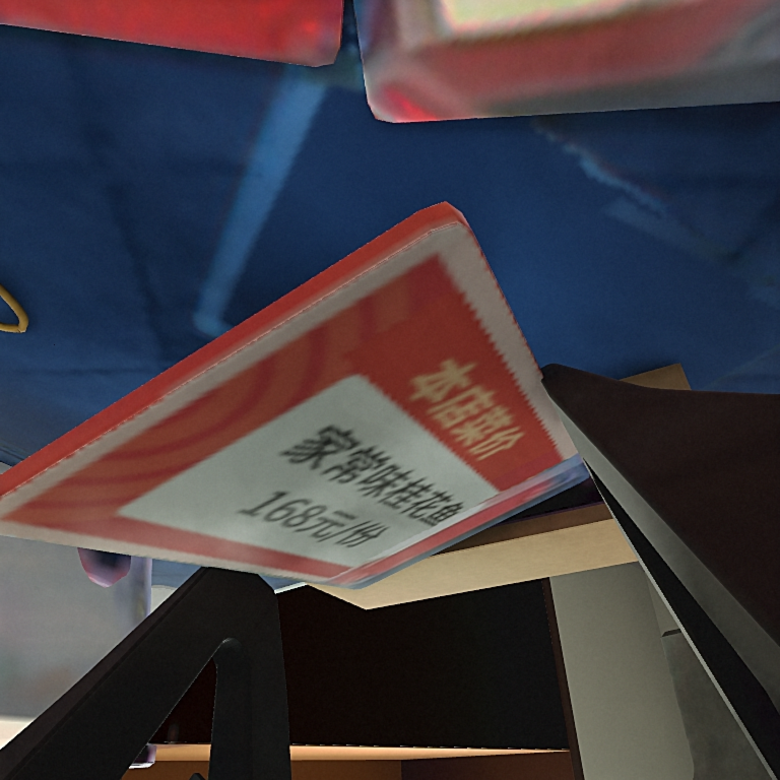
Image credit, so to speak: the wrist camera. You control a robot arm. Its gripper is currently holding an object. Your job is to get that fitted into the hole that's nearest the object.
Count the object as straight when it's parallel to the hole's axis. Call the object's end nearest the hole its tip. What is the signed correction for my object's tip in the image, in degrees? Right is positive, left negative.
2°
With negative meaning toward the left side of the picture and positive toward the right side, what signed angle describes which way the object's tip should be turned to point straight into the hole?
+2°
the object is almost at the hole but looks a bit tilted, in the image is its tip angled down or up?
its tip is angled up.
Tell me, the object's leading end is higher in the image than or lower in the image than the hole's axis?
Lower
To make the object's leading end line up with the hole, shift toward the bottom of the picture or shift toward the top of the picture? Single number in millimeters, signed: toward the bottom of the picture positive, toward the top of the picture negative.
-5
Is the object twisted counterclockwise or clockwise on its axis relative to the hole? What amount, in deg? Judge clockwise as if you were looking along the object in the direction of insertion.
Counterclockwise, 14°
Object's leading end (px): [468, 530]
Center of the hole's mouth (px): [466, 513]
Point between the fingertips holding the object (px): [392, 492]
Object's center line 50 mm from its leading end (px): [373, 480]
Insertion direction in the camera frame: [0.44, 0.48, 0.76]
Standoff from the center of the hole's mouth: 2 mm
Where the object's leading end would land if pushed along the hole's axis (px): [471, 533]
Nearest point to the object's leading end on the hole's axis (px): [463, 509]
